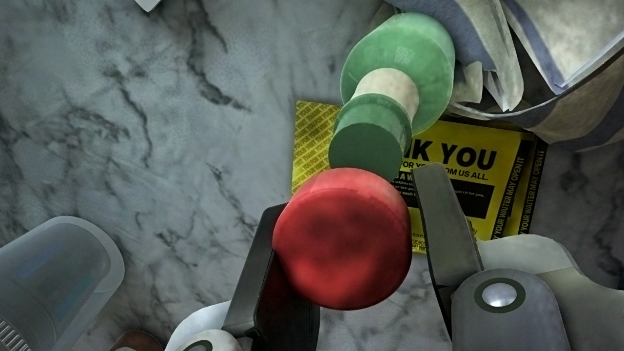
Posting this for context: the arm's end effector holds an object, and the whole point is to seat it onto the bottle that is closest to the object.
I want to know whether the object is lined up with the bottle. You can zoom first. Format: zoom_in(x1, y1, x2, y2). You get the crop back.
zoom_in(210, 40, 480, 310)
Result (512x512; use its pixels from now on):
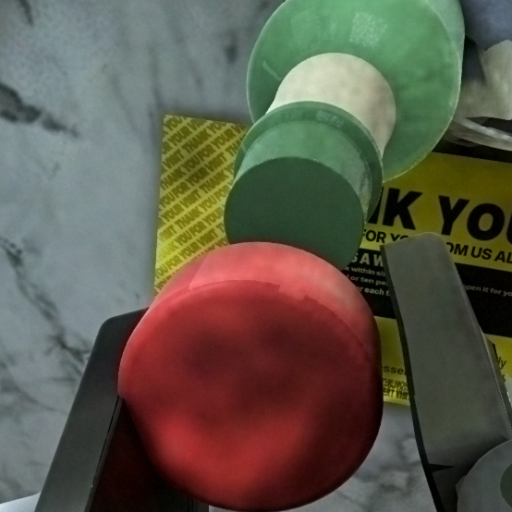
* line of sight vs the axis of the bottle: 24 deg
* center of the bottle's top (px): (292, 223)
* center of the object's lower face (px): (260, 351)
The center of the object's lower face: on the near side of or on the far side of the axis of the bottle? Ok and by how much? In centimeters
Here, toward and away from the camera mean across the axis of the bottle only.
0.0 cm
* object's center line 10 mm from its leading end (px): (249, 391)
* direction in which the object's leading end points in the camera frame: [0.18, -0.30, 0.94]
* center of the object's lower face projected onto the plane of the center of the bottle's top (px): (294, 225)
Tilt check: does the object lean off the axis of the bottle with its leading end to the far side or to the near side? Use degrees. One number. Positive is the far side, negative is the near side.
8
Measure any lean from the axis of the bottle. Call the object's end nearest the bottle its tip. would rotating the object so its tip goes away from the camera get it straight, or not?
no
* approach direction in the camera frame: [0.21, -0.43, 0.88]
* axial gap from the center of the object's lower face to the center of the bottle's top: 3.6 cm
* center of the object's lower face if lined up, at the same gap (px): (257, 349)
